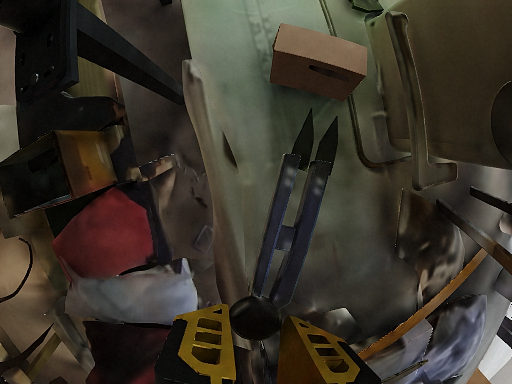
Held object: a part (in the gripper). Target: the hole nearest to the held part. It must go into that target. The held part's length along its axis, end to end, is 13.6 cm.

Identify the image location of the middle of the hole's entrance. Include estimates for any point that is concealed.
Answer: (330, 73)
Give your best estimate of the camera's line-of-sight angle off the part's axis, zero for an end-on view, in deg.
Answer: 70°
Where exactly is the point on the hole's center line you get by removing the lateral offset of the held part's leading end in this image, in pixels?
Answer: (324, 117)
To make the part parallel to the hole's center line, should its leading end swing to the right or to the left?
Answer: left
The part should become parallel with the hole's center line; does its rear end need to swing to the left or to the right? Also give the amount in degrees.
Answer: right, 4°
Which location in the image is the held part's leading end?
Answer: (324, 111)
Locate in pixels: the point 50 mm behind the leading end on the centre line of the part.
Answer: (301, 203)
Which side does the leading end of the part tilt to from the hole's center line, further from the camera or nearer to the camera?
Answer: nearer
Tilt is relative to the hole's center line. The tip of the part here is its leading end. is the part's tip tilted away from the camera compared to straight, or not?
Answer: no
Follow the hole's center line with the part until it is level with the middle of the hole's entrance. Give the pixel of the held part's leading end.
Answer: (330, 66)
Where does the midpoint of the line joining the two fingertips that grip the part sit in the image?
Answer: (254, 318)
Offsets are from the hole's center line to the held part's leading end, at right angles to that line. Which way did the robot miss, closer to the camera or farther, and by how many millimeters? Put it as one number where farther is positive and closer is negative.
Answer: -7 mm
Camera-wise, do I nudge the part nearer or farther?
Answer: farther
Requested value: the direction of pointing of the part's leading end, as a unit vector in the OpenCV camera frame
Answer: [0.26, -0.97, -0.05]
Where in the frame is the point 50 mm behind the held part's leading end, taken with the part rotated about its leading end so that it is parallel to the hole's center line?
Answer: (307, 204)
